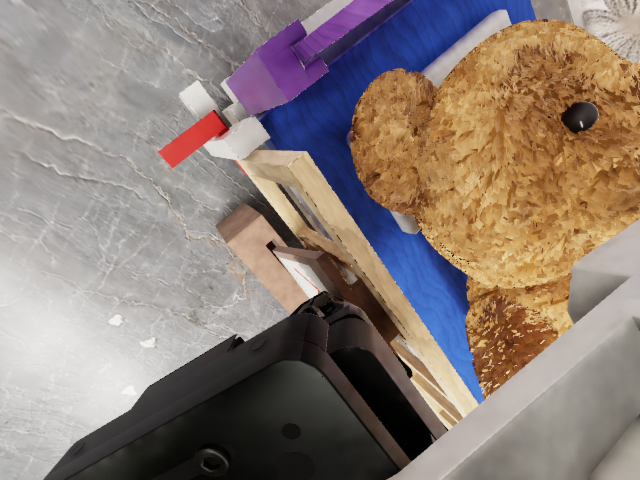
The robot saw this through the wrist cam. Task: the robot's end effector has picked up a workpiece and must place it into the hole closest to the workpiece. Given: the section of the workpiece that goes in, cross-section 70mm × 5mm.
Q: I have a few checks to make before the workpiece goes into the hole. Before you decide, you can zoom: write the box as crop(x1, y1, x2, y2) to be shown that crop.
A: crop(210, 190, 370, 350)
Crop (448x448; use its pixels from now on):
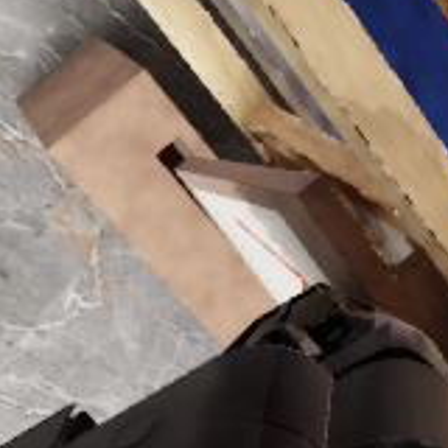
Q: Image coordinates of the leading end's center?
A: (274, 284)
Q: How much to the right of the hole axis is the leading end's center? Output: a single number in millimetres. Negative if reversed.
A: -3.2
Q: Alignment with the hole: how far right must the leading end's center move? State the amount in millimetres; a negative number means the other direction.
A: +3.2
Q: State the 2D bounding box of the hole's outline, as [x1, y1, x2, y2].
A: [155, 135, 345, 355]
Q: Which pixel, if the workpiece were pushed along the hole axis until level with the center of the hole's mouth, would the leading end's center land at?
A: (243, 254)
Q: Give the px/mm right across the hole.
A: 3.9
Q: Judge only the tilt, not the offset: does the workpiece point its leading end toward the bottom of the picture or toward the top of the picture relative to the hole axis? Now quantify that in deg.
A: 12 deg down
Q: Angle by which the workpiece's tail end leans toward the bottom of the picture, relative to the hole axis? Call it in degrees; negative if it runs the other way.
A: -12
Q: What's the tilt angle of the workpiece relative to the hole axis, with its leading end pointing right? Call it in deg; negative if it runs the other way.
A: +2
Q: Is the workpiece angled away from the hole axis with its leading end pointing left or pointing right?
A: Right
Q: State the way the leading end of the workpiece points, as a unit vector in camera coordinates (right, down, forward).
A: [-0.33, -0.02, 0.94]
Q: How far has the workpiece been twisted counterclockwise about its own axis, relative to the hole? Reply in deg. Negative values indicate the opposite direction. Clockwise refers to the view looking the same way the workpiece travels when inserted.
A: -4
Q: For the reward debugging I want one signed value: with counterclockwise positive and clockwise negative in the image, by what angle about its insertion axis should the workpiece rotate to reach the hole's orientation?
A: 4°
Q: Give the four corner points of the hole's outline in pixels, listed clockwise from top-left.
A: (155, 155), (179, 135), (345, 336), (324, 355)
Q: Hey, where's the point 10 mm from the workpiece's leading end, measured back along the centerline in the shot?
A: (287, 290)
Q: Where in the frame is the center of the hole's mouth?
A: (256, 251)
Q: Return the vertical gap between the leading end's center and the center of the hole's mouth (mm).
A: 21.0
